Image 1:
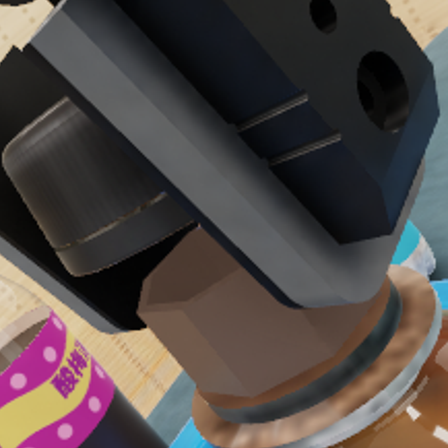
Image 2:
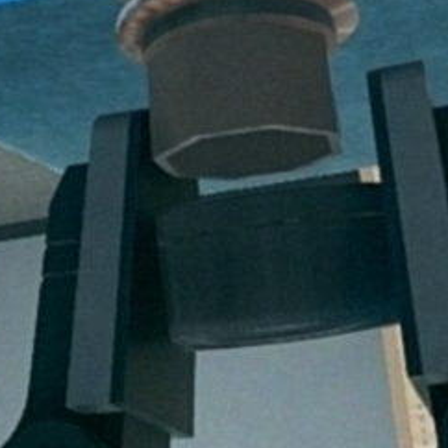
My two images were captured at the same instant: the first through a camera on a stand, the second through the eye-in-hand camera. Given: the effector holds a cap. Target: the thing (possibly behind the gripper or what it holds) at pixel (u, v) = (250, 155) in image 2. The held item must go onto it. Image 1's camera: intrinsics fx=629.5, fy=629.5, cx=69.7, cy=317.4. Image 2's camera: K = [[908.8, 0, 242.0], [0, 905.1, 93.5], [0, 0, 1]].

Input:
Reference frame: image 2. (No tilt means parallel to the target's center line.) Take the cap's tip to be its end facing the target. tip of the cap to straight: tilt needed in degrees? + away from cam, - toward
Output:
+7.5°

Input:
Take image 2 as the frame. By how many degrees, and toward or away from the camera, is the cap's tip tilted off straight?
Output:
7.5 degrees, toward the camera.

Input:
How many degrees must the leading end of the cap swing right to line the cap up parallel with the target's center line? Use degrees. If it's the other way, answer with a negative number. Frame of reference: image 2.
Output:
+1.3

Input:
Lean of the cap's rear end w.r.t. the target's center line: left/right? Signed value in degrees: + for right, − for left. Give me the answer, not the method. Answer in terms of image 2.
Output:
+1.3
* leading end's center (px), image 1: (177, 205)
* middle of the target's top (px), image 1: (218, 244)
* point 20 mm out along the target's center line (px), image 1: (111, 104)
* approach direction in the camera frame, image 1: [0.64, 0.73, 0.25]
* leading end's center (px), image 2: (275, 201)
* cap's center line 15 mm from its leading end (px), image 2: (291, 325)
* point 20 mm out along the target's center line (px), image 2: (267, 316)
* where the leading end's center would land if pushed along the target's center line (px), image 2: (270, 153)
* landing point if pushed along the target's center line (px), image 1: (208, 245)

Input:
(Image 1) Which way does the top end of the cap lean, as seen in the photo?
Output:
Right

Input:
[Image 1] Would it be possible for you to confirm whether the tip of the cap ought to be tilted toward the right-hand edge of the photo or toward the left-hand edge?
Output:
It ought to be tilted toward the right-hand edge.
